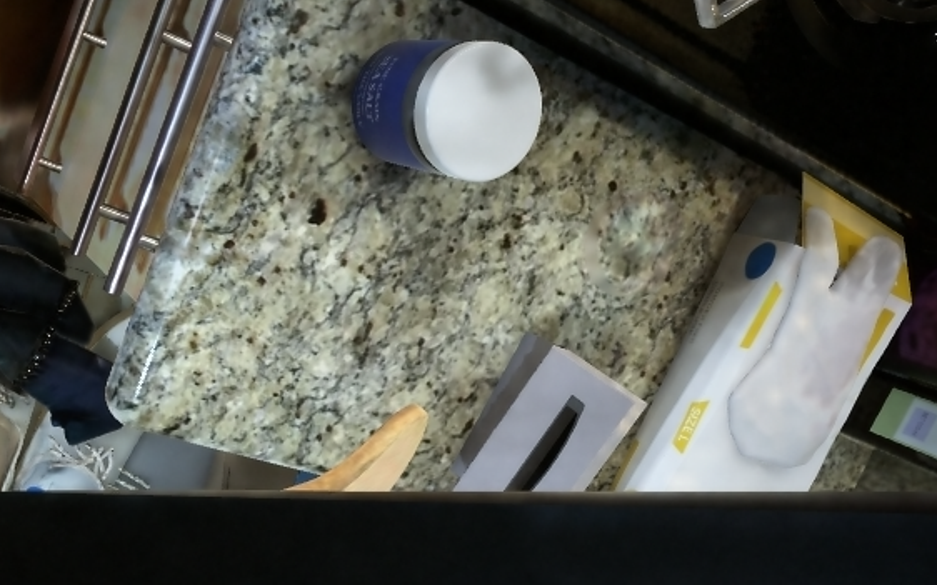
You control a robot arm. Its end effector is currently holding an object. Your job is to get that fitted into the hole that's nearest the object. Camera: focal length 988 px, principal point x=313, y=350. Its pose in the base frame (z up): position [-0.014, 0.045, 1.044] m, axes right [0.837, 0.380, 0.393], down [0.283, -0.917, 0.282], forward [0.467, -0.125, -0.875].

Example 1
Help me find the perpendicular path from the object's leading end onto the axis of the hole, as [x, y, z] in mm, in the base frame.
[-0.2, 1.0, -0.4]
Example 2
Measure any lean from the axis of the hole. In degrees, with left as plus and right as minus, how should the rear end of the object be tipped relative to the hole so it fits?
+10°
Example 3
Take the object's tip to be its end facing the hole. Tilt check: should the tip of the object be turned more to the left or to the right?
right
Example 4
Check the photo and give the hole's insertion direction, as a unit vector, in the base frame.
[0.82, 0.00, -0.57]
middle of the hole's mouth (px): x=541, y=458
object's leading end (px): x=393, y=474
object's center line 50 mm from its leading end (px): x=359, y=486
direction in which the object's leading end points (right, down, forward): [0.30, 0.05, 0.95]
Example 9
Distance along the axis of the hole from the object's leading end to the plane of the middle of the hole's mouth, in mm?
Hard to tell when looking along the axis: probably 190 to 247 mm. A look from the side would help.
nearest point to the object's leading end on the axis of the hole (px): x=393, y=471
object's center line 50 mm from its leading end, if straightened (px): x=332, y=480
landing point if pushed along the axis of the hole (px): x=541, y=460
